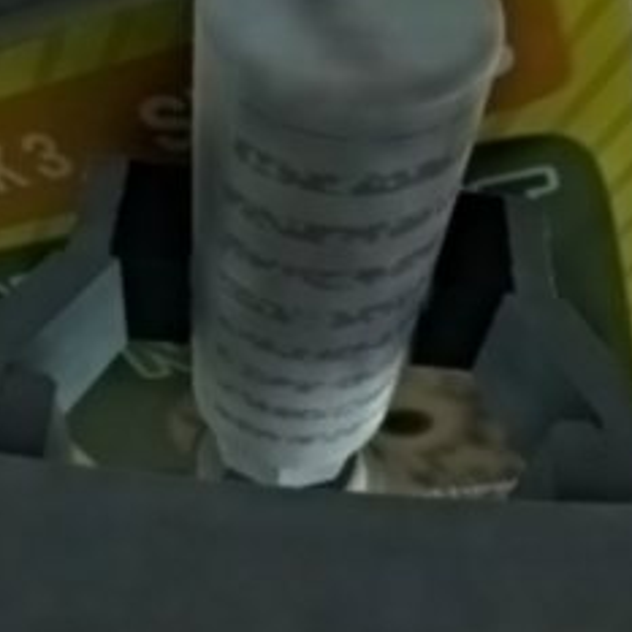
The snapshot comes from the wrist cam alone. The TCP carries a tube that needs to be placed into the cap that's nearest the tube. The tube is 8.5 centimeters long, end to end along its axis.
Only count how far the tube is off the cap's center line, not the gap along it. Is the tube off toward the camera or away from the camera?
toward the camera
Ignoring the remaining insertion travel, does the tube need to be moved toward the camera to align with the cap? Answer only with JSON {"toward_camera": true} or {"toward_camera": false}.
{"toward_camera": false}
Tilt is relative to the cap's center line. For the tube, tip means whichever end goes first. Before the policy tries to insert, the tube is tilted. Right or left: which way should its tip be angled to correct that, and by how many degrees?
Right, 13 degrees
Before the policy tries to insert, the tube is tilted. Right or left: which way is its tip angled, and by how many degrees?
Left, 13 degrees
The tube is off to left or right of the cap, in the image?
Right
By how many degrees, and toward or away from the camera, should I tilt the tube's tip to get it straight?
9 degrees, toward the camera.
